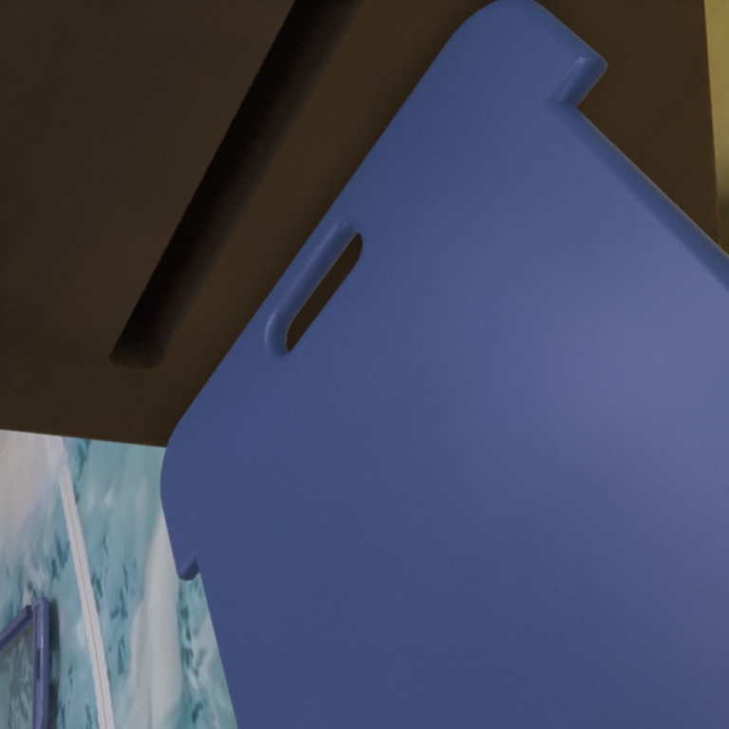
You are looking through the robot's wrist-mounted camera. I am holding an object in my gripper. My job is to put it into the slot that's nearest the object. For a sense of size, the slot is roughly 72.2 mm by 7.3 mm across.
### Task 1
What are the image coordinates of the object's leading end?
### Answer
(303, 255)
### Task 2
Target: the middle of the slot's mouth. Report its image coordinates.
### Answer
(248, 151)
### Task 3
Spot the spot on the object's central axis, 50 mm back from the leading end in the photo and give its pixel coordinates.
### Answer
(508, 683)
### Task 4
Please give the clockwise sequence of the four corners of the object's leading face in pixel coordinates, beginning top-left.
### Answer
(463, 11), (482, 24), (184, 438), (165, 434)
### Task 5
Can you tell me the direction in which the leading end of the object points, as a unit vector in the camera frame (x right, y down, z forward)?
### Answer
[-0.33, -0.67, 0.66]
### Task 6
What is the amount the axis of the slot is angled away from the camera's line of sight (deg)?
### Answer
35°
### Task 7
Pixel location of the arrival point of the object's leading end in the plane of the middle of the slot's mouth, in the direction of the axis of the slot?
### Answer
(260, 167)
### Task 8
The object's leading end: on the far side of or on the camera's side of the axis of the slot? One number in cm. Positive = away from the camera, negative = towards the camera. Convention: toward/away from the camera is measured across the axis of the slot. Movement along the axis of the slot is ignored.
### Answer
0.3
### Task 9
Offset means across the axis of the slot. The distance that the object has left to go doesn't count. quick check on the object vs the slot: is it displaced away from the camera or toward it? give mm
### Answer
away from the camera, 3 mm
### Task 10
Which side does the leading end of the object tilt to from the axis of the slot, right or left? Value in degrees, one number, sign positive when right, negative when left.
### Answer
0
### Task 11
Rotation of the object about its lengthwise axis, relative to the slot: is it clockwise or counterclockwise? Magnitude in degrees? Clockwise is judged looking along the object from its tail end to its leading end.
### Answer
clockwise, 4°
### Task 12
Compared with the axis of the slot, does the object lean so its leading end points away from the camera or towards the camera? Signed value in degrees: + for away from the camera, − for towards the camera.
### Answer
2
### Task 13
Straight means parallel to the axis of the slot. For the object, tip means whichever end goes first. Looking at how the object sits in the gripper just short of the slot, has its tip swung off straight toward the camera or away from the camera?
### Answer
Its tip has swung 2° away from the camera.
